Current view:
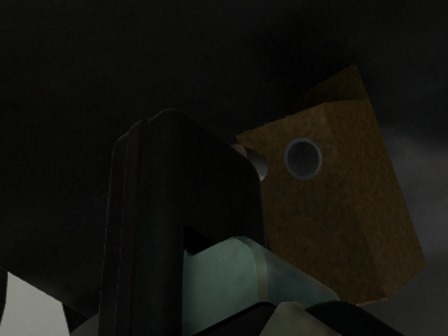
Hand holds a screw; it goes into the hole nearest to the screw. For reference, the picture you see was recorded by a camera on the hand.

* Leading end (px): (256, 168)
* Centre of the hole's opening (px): (302, 158)
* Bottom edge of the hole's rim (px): (307, 176)
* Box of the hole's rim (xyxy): [287, 141, 319, 176]
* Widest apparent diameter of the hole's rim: 36 px
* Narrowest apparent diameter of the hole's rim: 31 px
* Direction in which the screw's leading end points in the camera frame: [0.54, 0.34, 0.77]
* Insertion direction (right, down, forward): [0.46, 0.03, 0.89]
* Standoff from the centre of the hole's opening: 20.8 mm
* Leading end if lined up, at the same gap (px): (255, 170)
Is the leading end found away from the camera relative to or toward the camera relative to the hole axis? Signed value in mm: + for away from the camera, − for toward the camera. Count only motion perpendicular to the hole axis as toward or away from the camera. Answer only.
-0.3
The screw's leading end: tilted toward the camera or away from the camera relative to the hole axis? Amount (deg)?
Toward, 2°
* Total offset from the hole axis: 0.4 mm
